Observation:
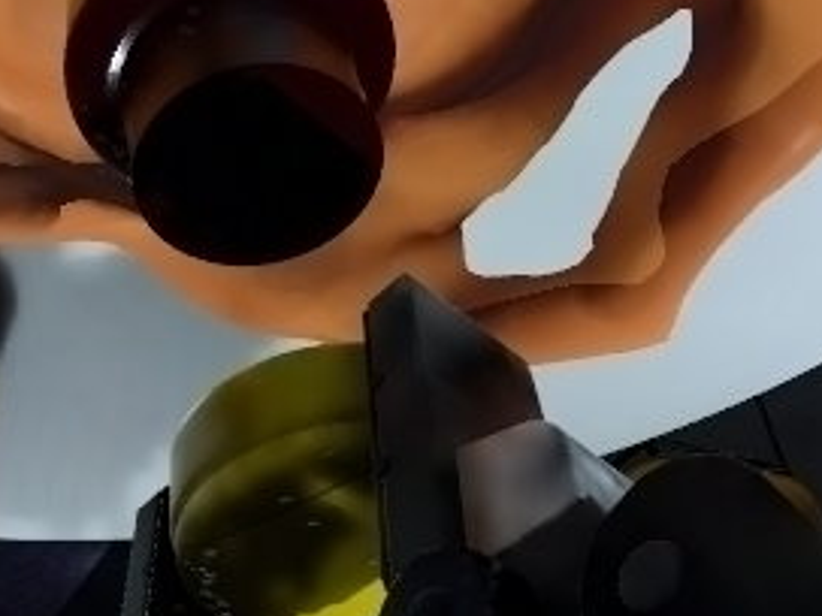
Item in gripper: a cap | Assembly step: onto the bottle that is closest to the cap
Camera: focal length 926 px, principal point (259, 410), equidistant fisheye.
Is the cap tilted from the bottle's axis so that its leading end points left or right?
right

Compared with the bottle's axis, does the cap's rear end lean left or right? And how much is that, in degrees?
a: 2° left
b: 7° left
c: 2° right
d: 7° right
a

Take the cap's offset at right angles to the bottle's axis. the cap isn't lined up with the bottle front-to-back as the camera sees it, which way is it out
back, away from the camera

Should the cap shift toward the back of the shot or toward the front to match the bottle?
Toward the front

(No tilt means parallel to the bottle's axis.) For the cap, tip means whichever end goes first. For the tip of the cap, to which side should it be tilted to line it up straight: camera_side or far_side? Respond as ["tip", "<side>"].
["tip", "camera_side"]

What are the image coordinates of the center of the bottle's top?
(259, 172)

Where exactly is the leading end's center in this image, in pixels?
(330, 456)

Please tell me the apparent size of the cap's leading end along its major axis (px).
321

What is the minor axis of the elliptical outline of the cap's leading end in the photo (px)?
195

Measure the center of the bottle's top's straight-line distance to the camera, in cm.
12.0 cm

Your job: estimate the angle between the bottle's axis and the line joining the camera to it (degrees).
38

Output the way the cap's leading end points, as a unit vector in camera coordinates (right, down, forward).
[-0.10, -0.75, 0.65]

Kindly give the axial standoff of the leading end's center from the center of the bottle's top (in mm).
30.0

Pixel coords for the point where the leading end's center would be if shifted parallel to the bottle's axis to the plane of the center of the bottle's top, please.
(288, 288)
